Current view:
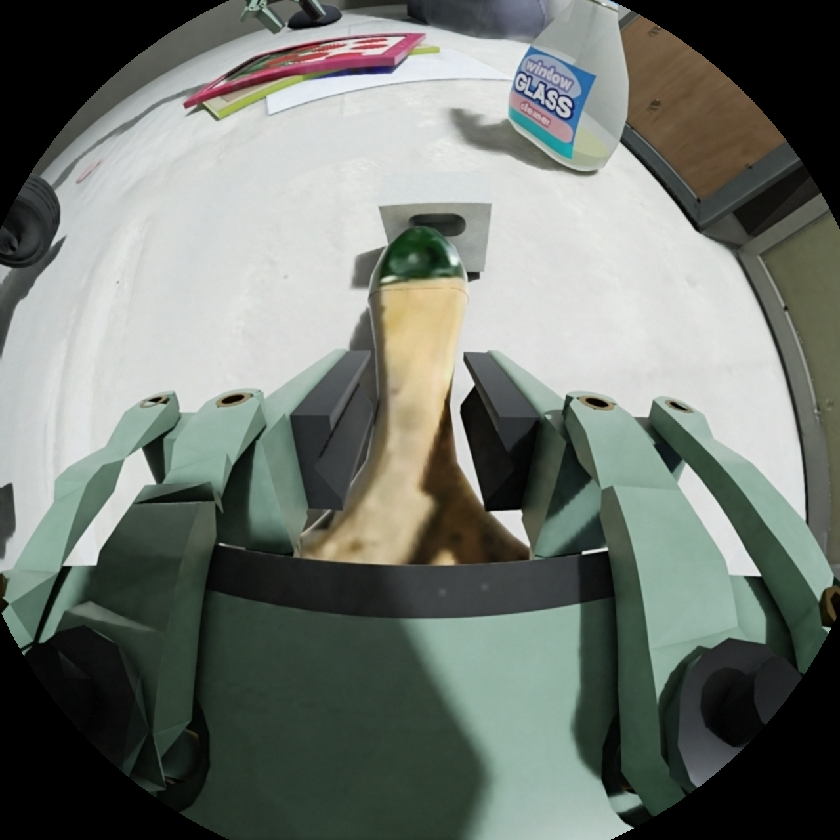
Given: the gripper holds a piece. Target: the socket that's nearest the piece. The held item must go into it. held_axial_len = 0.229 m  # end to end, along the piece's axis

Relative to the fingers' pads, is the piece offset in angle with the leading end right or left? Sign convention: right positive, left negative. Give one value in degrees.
1
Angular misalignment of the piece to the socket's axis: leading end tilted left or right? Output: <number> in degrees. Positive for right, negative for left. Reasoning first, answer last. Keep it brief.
Leading end at (420, 228)
50 mm back along its center line: (417, 320)
If it were straight, that would be at (415, 324)
The difference has a component of 1.4 px right
At about 2.78 px/mm, that's 1.4 / 2.78 = 0.5 mm
Its tail end leans asin(0.5 / 50) = 1° that way, so its leading end points left
So: -1
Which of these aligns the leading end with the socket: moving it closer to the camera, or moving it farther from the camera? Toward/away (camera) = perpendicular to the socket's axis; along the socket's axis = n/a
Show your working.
Leading end at (420, 228), socket at (436, 225)
Gap along the axis ≈ 1.2 mm
Pushed straight in, it lands at (420, 227)
Its miss has a component of 2.3 px farther from the camera
Scale that way ≈ 1.55 px/mm
Offset = 2.3 / 1.55 = 1.5 mm
So: Closer
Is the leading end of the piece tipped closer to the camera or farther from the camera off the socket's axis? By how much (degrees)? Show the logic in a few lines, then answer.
If it were straight, the piece would be seen about 44° from end-on
It's seen about 41° from end-on
Its tail end leans 44 - 41 = 3° closer to the camera, so its leading end points farther from the camera
So: Farther, 3°
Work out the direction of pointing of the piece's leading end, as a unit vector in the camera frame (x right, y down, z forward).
[0.03, -0.97, 0.26]
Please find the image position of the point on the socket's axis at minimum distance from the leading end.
(436, 227)
